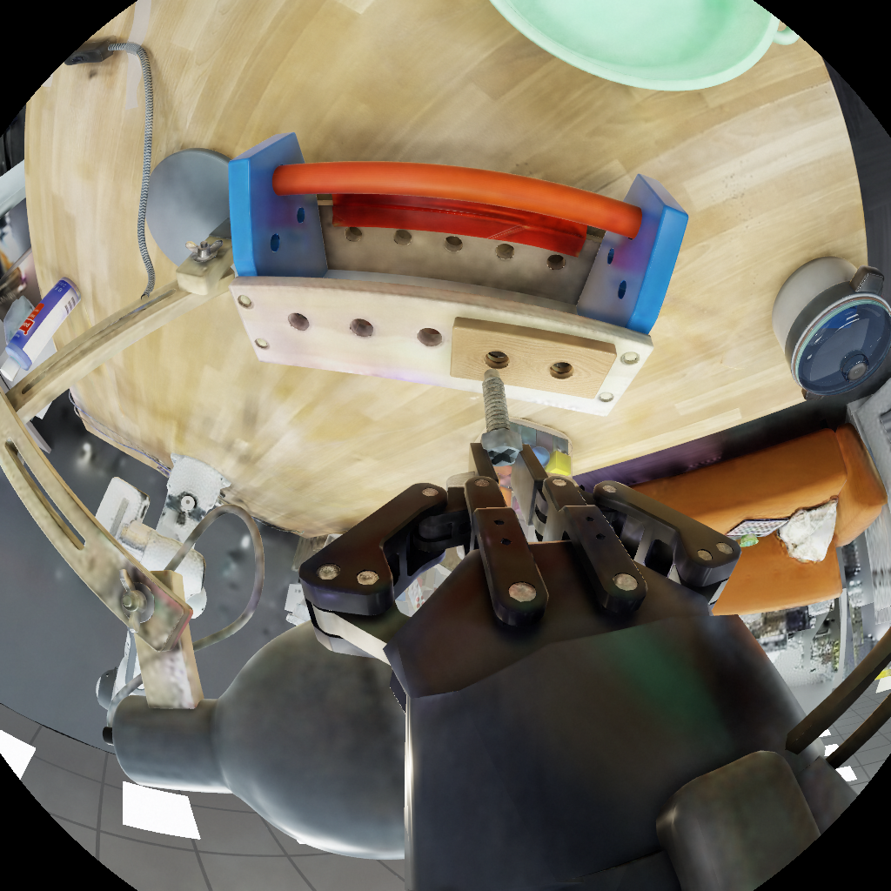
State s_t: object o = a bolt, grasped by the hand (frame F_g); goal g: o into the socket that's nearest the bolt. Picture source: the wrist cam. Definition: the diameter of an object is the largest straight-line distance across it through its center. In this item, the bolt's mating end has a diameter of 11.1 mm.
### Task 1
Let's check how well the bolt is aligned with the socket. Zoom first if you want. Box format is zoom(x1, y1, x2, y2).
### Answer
zoom(460, 340, 560, 440)
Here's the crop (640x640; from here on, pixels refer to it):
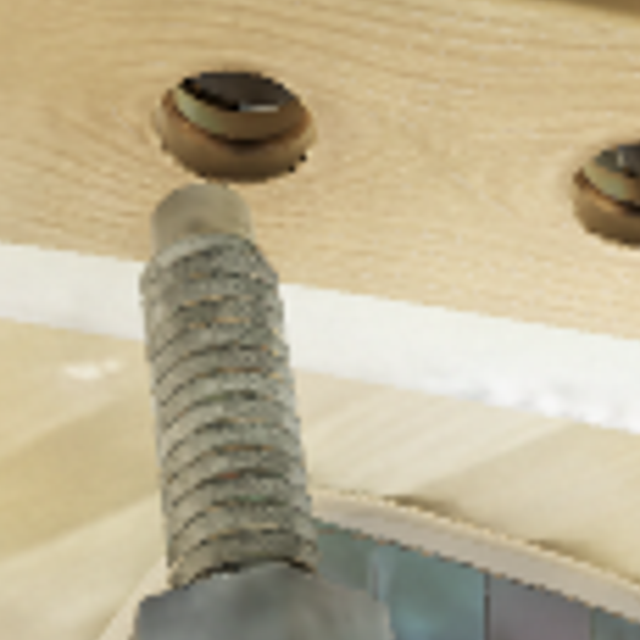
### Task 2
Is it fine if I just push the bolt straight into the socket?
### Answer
No. Tilt the bolt's tail end 10° left, pivoting on its leading end. Shift the bolt 2 mm right. Then guide it straight in.
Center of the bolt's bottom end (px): (200, 213)
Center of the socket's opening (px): (234, 129)
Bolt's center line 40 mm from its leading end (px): (247, 618)
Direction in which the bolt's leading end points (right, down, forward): [-0.02, -0.85, 0.52]
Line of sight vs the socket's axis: 46°
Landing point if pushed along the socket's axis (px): (208, 132)
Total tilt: 10°
